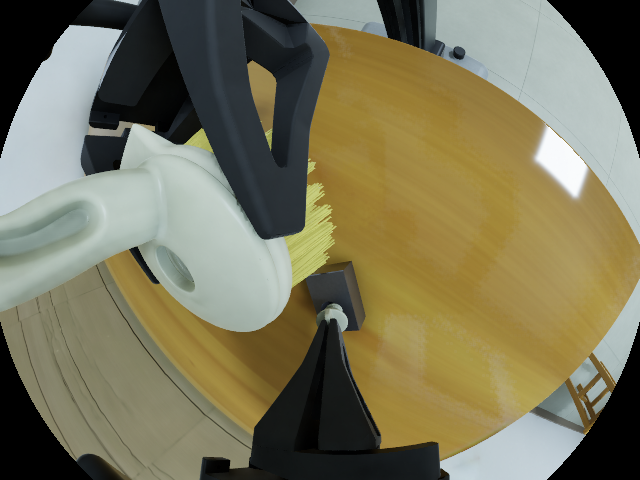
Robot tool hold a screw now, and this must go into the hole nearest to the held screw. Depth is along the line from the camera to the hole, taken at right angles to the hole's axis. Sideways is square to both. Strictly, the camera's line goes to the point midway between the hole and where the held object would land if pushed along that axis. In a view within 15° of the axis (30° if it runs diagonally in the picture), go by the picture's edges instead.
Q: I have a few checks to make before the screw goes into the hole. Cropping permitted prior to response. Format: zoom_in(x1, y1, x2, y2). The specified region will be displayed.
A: zoom_in(280, 250, 380, 350)
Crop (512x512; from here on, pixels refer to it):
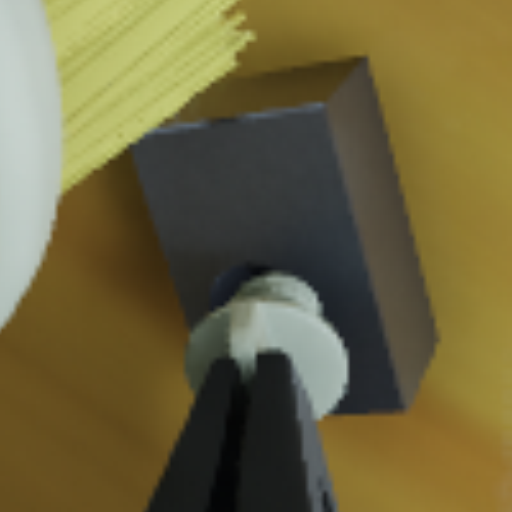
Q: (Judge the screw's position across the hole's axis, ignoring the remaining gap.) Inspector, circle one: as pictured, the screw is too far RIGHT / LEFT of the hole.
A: Right
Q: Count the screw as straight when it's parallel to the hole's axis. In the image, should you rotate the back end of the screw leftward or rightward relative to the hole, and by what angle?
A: Leftward, 13°
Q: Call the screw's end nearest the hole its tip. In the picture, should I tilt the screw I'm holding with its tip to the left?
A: No
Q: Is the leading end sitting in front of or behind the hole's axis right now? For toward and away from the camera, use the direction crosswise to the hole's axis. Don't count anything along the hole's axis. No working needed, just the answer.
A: in front
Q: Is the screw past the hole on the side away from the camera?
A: No
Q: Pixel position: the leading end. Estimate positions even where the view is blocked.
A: (277, 304)
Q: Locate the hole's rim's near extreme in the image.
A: (285, 275)
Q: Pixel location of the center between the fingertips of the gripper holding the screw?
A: (261, 372)
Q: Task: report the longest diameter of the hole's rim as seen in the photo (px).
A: 107 px
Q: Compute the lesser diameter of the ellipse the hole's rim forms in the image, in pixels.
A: 85 px
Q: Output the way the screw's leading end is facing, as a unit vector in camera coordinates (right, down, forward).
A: [0.14, -0.26, 0.96]
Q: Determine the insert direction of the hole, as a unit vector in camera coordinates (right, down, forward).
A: [0.39, -0.22, 0.89]
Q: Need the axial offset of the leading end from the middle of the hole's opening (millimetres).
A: 2 mm
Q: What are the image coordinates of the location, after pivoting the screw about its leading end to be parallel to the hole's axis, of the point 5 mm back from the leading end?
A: (264, 322)
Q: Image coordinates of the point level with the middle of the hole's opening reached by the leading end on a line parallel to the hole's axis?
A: (281, 298)
